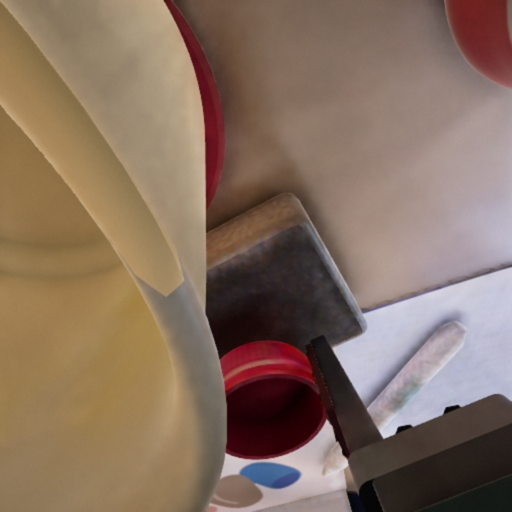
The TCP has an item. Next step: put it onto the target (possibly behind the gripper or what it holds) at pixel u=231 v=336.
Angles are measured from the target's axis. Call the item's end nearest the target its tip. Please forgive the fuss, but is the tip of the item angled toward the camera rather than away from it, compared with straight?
No
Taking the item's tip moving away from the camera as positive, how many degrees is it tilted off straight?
9°
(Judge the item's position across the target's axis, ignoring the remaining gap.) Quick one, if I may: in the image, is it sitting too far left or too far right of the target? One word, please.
right
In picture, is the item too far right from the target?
Yes
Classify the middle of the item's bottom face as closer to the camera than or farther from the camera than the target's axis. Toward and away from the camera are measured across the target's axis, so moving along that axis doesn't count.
farther
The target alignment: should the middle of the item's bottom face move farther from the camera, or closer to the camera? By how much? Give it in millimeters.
closer, 16 mm
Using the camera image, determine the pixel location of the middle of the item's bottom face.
(260, 379)
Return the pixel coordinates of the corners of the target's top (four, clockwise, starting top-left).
(69, 339), (302, 210), (370, 333), (184, 417)
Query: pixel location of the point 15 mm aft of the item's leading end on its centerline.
(267, 414)
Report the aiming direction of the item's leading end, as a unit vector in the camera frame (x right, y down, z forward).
[-0.14, -0.44, 0.89]
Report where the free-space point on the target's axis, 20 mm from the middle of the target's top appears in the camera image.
(235, 384)
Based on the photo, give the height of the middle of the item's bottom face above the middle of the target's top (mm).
9 mm
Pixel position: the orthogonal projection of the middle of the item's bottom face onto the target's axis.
(233, 355)
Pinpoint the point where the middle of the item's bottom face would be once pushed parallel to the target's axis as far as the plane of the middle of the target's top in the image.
(257, 360)
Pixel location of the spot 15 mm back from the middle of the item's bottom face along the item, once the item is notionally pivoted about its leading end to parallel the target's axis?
(266, 418)
